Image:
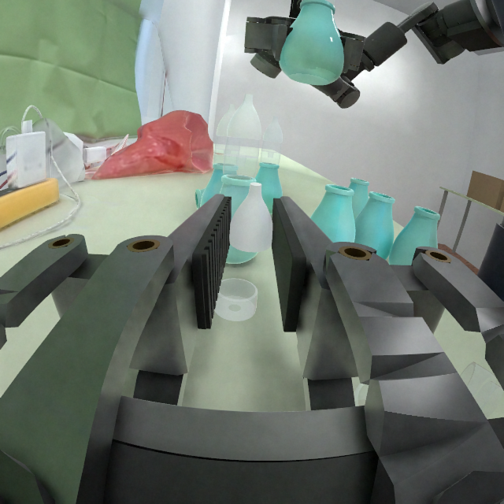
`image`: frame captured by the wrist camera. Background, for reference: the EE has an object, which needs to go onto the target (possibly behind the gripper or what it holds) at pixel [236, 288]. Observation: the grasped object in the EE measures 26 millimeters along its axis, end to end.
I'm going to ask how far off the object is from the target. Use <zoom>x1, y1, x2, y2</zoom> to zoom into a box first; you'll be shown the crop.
<zoom>160, 150, 330, 320</zoom>
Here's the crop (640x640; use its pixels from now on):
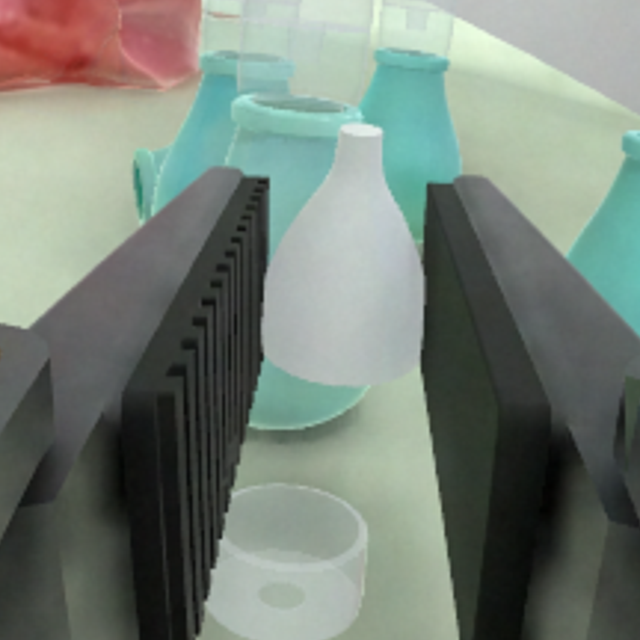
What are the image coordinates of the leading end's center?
[340, 342]
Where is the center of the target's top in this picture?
[289, 522]
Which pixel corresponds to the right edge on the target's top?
[369, 531]
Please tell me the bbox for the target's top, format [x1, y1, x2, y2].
[208, 481, 368, 570]
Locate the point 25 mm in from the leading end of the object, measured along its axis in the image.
[361, 138]
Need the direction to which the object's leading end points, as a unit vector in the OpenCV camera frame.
[-0.09, 0.84, 0.53]
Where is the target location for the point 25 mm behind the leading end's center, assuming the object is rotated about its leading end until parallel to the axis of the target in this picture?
[366, 132]
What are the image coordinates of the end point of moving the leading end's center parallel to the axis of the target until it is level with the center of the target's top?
[322, 494]
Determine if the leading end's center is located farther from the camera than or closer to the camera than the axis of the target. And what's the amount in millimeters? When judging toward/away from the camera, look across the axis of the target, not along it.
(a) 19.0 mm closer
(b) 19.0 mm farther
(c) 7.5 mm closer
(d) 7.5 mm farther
d
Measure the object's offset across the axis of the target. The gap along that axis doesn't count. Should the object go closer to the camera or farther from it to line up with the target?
Closer
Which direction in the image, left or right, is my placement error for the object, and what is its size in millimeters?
Right, 3.6 mm
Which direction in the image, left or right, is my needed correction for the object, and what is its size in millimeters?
Left, 3.6 mm
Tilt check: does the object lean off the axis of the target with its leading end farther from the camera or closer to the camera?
Farther
